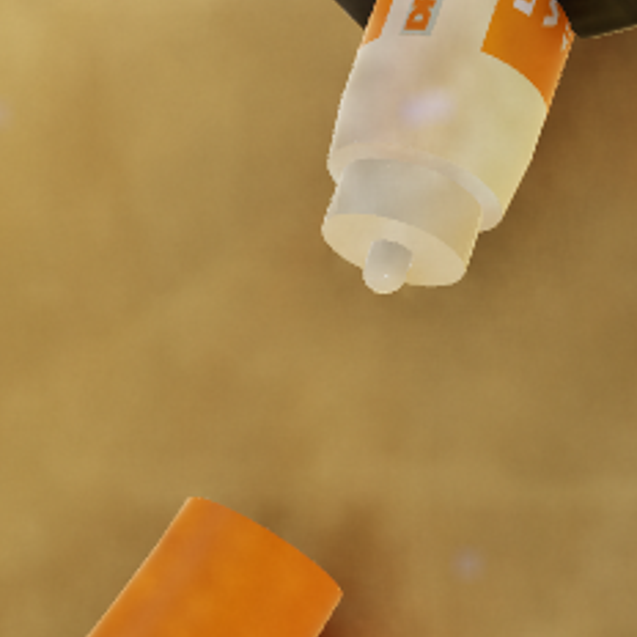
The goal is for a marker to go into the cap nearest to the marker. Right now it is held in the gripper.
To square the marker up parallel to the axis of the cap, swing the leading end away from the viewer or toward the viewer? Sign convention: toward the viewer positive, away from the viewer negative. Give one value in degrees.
-6.7

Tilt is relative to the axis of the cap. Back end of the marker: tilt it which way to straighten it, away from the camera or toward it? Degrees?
Toward the camera, 6.7°

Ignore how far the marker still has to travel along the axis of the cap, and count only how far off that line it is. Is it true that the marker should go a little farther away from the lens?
Yes

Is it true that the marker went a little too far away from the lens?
No

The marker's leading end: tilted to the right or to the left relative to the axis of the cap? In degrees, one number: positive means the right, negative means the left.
12.5

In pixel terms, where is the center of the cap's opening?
[264, 547]

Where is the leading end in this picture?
[378, 290]

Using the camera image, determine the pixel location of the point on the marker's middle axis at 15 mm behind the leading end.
[432, 137]

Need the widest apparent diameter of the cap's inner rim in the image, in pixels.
163 px

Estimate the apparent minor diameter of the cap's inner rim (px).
29 px

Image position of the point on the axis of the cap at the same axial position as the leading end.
[407, 325]

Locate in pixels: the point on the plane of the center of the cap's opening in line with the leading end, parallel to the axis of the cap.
[232, 516]
